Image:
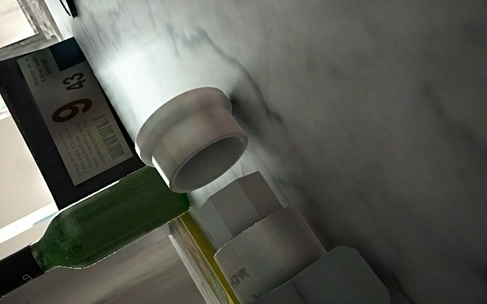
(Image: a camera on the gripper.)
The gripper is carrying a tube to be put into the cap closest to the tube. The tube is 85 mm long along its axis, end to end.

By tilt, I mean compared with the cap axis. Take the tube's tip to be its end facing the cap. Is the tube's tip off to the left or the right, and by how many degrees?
The right, 3°
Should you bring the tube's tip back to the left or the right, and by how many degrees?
The left, 3°
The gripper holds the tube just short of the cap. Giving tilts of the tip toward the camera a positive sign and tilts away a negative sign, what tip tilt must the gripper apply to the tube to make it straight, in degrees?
-4°
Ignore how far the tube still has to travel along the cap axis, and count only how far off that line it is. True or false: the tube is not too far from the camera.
False
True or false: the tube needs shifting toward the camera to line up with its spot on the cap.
True
